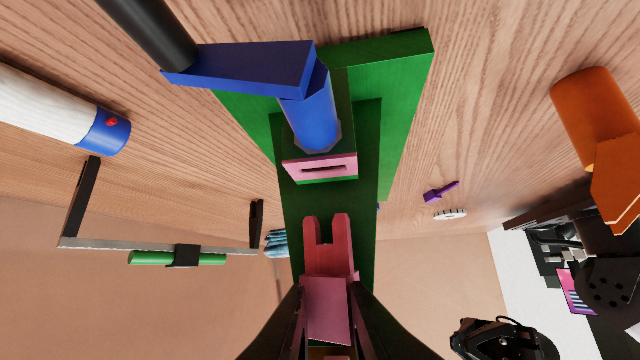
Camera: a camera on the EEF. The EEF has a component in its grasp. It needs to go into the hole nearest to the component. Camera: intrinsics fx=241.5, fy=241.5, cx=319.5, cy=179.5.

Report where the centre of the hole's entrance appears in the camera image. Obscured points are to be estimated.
[322, 170]
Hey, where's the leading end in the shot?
[324, 214]
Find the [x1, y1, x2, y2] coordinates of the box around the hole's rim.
[298, 165, 345, 174]
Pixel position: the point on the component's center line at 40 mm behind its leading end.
[332, 319]
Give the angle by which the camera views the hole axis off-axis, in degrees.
67°
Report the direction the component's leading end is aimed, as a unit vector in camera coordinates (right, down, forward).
[-0.07, -0.98, 0.19]
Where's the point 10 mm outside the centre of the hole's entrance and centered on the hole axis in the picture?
[323, 190]
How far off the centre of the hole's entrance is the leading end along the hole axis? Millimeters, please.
21.1 mm
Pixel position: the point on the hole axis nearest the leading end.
[324, 215]
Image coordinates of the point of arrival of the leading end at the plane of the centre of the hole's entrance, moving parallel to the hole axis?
[322, 168]
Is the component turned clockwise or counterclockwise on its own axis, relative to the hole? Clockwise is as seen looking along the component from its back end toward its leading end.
Counterclockwise
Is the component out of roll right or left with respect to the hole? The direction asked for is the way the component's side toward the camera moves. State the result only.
Left
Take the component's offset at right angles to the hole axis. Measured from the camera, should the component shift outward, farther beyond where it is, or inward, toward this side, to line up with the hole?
Outward
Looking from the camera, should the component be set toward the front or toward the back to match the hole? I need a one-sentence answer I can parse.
It should be set toward the back.
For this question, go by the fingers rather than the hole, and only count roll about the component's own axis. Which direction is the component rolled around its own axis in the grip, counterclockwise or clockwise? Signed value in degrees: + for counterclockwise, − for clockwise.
28
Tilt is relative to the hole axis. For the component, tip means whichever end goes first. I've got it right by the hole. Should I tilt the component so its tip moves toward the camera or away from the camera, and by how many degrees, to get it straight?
Tip away from the camera, 10°
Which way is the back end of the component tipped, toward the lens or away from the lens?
Away from the lens
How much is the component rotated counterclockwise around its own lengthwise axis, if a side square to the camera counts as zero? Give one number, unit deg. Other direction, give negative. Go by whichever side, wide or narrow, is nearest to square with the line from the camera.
27
